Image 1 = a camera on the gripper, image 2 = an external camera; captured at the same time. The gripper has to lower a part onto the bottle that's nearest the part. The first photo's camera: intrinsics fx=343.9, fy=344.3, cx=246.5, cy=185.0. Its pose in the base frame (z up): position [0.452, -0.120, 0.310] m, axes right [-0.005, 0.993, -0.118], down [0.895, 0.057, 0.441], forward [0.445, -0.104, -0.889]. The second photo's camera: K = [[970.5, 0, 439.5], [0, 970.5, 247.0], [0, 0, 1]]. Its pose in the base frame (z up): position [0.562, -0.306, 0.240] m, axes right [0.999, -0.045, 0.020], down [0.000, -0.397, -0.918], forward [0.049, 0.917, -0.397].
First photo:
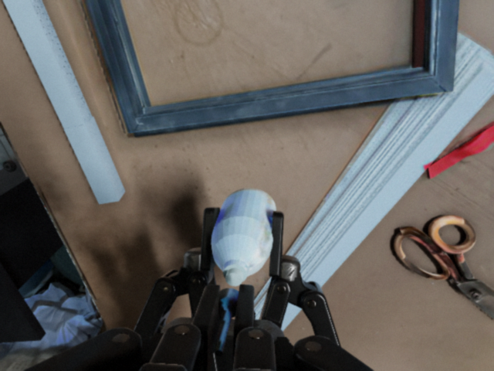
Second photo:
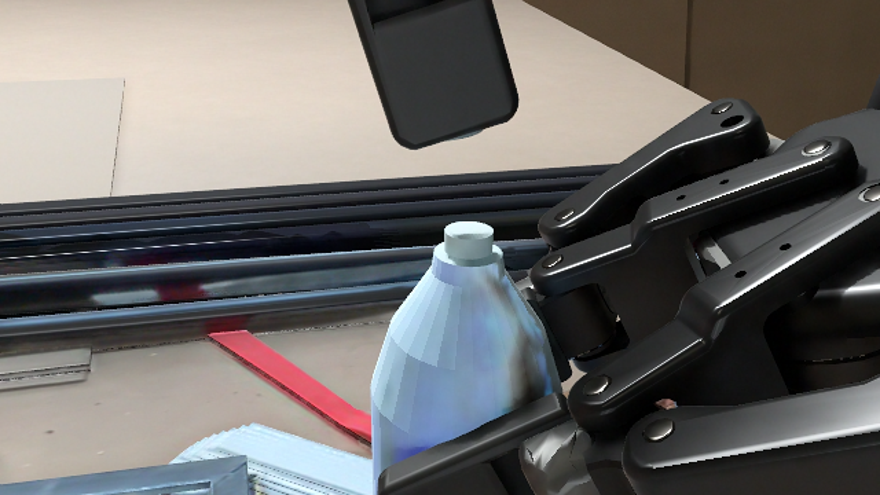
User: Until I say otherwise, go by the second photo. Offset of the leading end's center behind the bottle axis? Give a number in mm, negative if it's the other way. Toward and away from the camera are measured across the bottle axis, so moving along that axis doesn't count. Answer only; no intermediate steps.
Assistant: 0.6
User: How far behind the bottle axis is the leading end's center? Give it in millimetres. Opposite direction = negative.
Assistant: 0.6
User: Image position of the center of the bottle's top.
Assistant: (468, 230)
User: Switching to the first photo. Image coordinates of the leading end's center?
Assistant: (229, 299)
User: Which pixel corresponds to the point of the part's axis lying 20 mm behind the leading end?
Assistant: (223, 330)
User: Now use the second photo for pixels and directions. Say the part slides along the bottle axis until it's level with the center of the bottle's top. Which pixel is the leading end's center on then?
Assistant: (445, 228)
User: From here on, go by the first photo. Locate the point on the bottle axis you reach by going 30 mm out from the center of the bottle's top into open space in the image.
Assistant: (223, 326)
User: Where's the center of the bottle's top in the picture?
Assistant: (233, 279)
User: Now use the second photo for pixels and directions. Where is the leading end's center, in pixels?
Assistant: (447, 131)
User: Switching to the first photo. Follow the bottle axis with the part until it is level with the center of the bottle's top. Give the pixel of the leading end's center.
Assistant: (235, 273)
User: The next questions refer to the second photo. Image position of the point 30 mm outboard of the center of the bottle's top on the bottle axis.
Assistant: (474, 67)
